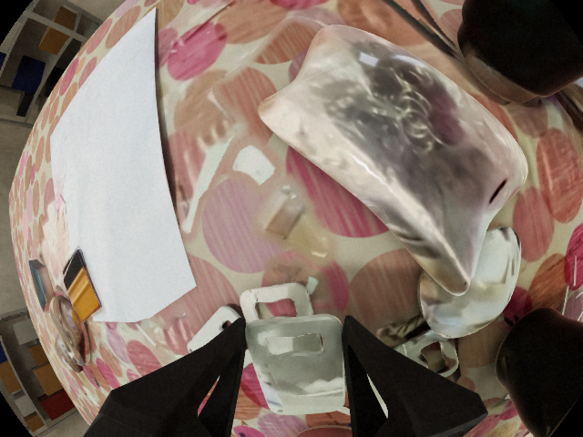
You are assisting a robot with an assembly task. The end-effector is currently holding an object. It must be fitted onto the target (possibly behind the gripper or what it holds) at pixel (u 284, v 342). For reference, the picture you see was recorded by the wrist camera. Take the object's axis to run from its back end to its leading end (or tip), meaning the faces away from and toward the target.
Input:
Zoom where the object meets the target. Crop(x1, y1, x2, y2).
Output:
crop(180, 227, 390, 437)
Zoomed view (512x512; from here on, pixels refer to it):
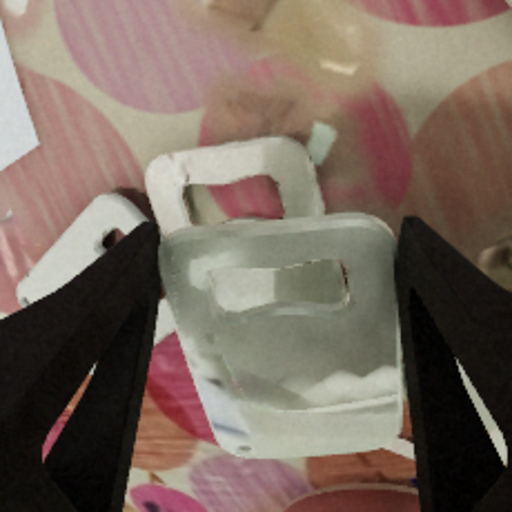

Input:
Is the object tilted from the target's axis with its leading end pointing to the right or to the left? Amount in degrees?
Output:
left, 13°

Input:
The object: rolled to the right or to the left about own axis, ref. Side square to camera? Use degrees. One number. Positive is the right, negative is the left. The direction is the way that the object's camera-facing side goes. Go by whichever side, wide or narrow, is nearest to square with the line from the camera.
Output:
-7

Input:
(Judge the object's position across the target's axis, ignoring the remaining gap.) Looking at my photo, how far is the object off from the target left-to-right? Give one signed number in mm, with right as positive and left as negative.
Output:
+17 mm

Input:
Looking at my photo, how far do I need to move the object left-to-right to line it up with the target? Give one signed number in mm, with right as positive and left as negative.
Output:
-17 mm

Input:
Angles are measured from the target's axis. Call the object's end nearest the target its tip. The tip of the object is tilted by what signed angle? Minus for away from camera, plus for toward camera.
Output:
+4°

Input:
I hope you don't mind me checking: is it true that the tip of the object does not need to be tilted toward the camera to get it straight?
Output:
Yes

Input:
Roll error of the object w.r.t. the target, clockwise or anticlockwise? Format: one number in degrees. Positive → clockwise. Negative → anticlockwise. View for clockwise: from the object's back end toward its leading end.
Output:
8

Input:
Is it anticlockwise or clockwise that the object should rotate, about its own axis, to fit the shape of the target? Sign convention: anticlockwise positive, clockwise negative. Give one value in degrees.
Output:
8

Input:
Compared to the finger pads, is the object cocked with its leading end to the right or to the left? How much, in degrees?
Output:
Can't tell exactly from this view: probably between 10° left and 18° right. A closer look or another angle would help.
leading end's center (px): (294, 356)
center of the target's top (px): (254, 282)
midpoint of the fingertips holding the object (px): (279, 243)
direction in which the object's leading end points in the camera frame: [0.04, -0.18, 0.98]
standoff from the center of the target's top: 0.029 m
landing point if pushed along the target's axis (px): (315, 291)
